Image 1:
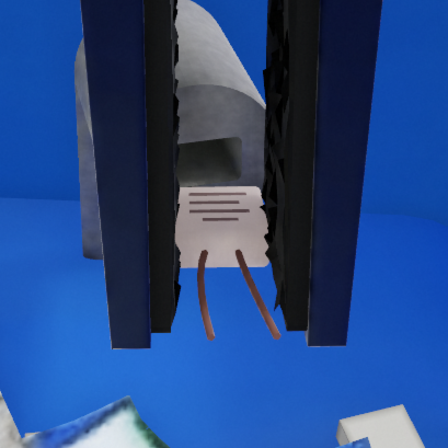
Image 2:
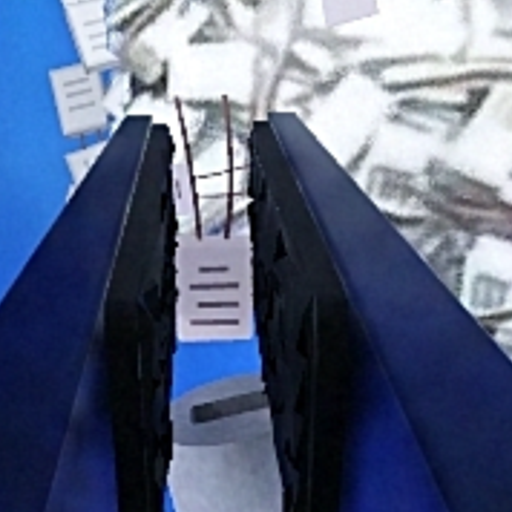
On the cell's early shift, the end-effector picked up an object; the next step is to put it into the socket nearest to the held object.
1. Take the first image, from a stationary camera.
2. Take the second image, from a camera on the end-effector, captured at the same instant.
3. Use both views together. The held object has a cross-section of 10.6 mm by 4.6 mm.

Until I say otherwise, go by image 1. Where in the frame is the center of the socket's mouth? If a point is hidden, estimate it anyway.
(194, 164)
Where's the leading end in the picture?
(216, 203)
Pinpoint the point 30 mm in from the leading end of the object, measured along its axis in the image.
(228, 313)
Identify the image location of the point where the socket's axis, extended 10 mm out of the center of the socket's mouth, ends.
(213, 205)
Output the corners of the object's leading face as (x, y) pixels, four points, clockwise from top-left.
(172, 185), (260, 184), (259, 220), (173, 221)
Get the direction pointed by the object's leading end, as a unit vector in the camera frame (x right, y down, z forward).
[-0.02, -0.35, 0.93]
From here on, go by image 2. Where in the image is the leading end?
(214, 333)
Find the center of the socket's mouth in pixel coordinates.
(232, 405)
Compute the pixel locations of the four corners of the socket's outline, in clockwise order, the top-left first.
(190, 406), (271, 387), (277, 405), (190, 425)
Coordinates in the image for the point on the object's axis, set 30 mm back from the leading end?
(211, 129)
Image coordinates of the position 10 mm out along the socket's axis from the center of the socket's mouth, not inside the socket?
(217, 342)
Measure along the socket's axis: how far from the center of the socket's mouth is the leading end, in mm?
11.9 mm
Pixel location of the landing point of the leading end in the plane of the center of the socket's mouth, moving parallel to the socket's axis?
(233, 410)
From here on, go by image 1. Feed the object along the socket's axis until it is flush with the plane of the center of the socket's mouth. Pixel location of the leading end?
(194, 153)
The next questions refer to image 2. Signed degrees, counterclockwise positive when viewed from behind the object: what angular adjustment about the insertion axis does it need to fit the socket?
+1.9
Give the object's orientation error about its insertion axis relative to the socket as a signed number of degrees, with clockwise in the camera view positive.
1.9°
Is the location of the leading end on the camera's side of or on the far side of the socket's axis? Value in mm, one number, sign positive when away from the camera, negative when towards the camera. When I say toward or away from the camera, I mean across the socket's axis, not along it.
-1.7
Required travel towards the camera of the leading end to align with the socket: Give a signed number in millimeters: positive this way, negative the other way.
-1.7
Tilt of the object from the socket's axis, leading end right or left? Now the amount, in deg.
Left, 11.0 degrees
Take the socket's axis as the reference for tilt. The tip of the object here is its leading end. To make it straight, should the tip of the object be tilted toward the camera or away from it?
The tip should be tilted 14.3° toward the camera.
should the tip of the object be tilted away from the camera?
no
